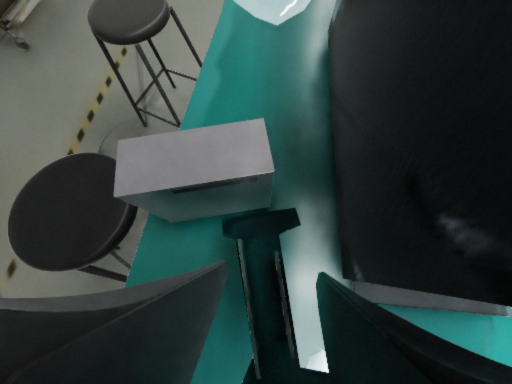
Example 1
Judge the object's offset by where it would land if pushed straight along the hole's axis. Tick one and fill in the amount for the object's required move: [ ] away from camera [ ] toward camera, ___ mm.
Toward camera, 10.3 mm
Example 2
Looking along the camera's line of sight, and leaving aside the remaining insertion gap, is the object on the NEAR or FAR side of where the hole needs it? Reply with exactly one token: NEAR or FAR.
FAR
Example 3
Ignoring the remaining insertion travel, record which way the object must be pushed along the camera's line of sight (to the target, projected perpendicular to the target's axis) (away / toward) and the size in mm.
Toward, 10.3 mm
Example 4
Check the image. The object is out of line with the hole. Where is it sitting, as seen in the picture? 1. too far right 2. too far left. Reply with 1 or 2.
1
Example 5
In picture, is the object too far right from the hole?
Yes
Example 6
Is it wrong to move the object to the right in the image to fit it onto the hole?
Yes
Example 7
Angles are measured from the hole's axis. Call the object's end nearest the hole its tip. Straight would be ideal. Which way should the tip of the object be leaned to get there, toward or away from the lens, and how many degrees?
Toward the lens, 6°
